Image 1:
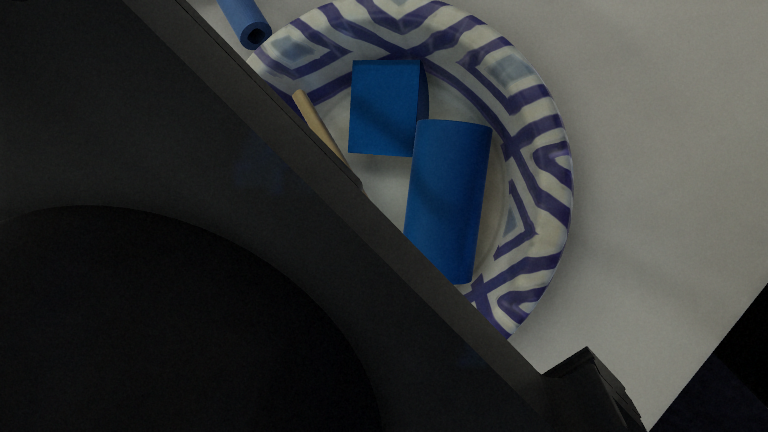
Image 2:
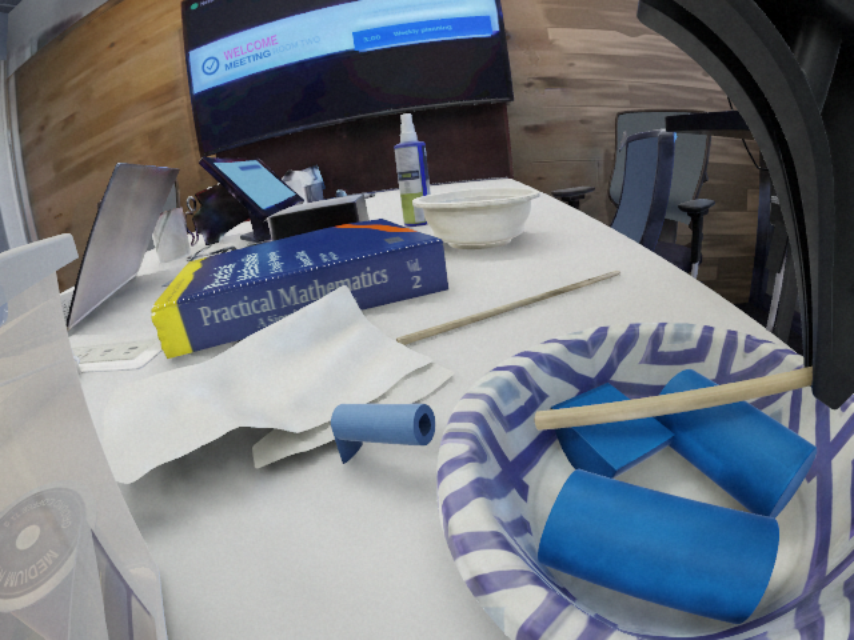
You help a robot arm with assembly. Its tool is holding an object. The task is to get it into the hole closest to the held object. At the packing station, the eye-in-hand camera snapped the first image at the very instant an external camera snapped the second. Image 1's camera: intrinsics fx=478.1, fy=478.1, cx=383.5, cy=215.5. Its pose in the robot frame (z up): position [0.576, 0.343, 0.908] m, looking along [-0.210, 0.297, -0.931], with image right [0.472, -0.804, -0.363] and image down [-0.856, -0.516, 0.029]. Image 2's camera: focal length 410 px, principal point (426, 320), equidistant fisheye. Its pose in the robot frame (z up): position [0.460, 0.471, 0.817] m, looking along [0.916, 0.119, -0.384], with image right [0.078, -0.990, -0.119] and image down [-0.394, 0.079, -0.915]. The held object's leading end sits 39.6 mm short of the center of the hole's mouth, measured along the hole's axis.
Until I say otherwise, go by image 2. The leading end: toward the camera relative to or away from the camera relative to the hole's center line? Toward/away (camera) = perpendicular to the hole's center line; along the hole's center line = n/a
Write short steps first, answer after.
Image 2: leading end at (536, 420), hole at (424, 424)
Image 1: leading end at (298, 94), hole at (256, 36)
Let g be the gap along the axis, d the offset away from image 2's camera, and s the offset downward in image 2
s ≈ -1.2 mm
In image 2 it looks 34.7 mm out along the axis: 0.85 g + 0.53 d = 34.7
In image 1 it looks 2.5 mm across the axis (right is positive): 0.97 d - 0.26 s = 2.5
Solving: g = 39.4 mm, d = 2.3 mm
So: Away

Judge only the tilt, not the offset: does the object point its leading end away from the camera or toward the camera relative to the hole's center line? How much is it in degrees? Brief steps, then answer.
If it were straight, the object would be seen about 73° from end-on
It's seen about 72° from end-on
Its rear end leans 73 - 72 = 1° toward the camera, so its leading end points away from the camera
So: Away, 1°

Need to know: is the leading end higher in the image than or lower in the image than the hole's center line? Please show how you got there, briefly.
Leading end at (536, 420), hole at (424, 424)
Gap along the axis ≈ 39.6 mm
Pushed straight in, it lands at (428, 421)
Its miss has a component of 3.4 px up in the image
Scale that way ≈ 2.82 px/mm
Offset = 3.4 / 2.82 = 1.2 mm
So: Higher

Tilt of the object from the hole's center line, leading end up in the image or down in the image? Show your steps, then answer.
Leading end at (536, 420)
50 mm back along its center line: (698, 399)
If it were straight, that would be at (699, 410)
The difference has a component of 11.4 px up in the image
At about 3.53 px/mm, that's 11.4 / 3.53 = 3.2 mm
Its rear end leans asin(3.2 / 50) = 4° that way, so its leading end points down in the image
So: Down
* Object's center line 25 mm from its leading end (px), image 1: (323, 136)
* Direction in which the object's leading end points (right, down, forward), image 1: [-0.47, -0.76, 0.45]
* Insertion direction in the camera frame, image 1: [-0.49, -0.78, 0.38]
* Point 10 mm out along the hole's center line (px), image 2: (450, 425)
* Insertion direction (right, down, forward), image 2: [-0.85, 0.12, 0.52]
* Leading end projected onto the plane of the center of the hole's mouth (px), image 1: (260, 32)
